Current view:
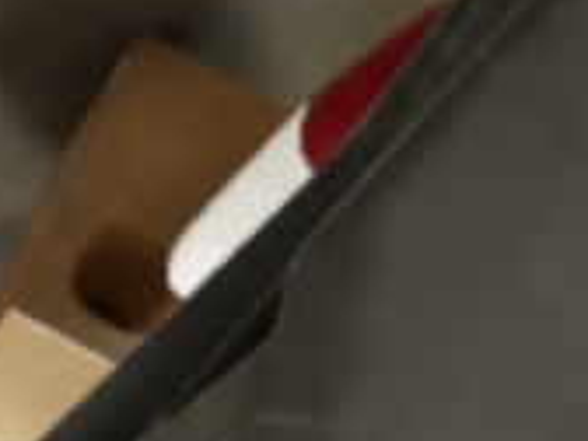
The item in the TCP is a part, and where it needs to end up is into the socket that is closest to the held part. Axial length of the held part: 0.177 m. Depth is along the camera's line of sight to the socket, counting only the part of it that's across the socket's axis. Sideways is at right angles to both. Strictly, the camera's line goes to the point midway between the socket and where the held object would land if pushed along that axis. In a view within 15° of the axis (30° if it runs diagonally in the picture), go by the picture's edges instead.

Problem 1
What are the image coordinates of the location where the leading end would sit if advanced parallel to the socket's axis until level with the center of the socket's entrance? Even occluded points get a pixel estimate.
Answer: (163, 304)

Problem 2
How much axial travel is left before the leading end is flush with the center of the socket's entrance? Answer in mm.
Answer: 5.8 mm

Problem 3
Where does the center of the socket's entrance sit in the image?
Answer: (127, 279)

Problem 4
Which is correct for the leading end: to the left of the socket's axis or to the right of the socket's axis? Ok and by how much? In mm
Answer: Right, 5.3 mm

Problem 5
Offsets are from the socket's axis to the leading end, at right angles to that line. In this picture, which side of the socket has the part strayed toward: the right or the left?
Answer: It has strayed toward the right.

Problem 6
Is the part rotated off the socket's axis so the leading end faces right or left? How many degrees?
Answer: Left, 9°

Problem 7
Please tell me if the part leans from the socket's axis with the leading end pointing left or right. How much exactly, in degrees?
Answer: Left, 9°

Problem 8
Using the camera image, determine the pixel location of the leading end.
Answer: (180, 283)

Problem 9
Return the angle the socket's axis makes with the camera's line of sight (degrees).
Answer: 32°

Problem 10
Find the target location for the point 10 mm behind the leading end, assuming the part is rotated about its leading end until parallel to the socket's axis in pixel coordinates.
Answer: (211, 246)

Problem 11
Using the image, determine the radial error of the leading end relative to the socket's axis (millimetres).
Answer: 5.4 mm
